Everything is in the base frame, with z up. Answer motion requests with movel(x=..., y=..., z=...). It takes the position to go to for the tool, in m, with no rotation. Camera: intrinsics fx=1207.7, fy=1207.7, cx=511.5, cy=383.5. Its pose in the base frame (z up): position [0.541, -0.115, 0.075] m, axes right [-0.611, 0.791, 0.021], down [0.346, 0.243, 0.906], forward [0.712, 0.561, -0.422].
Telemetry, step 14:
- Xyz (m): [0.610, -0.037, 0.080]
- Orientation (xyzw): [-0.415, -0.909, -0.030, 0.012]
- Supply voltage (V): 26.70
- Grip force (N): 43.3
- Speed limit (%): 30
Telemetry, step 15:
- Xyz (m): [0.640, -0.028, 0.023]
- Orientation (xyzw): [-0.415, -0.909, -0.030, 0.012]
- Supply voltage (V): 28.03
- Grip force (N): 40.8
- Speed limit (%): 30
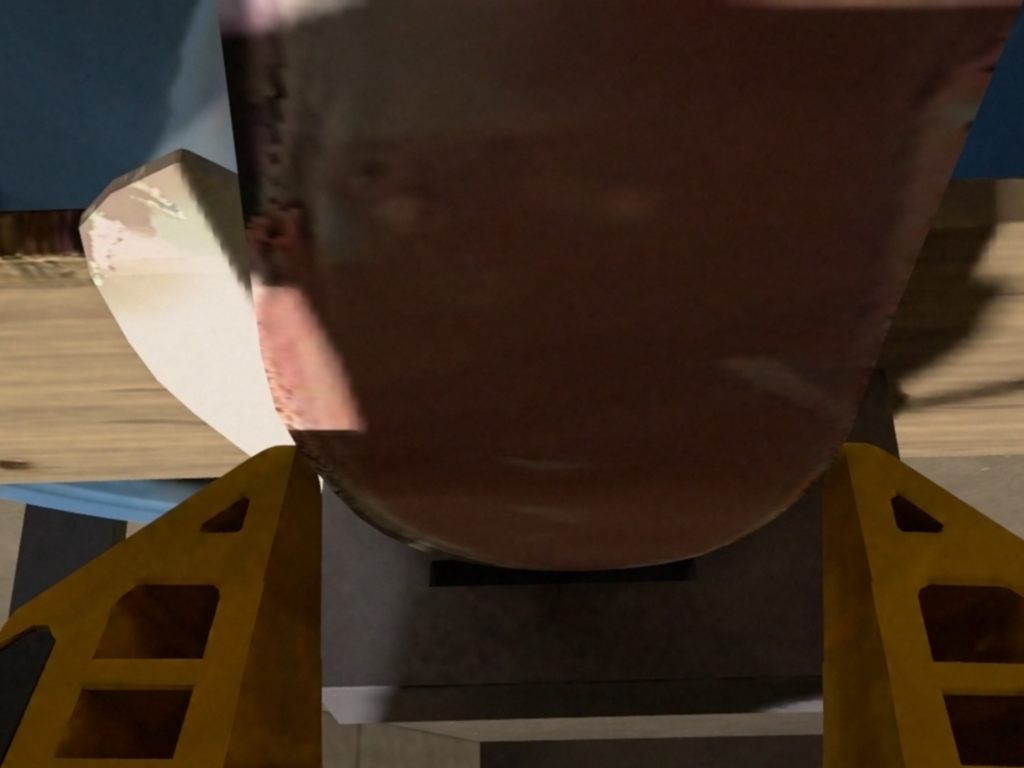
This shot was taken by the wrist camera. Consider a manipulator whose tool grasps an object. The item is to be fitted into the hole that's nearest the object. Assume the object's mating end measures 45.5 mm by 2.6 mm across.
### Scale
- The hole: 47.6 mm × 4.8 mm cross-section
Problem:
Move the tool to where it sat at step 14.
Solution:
movel(x=0.610, y=-0.037, z=0.080)
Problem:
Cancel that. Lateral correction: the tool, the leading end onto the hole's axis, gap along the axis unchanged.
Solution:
movel(x=0.640, y=-0.028, z=0.024)
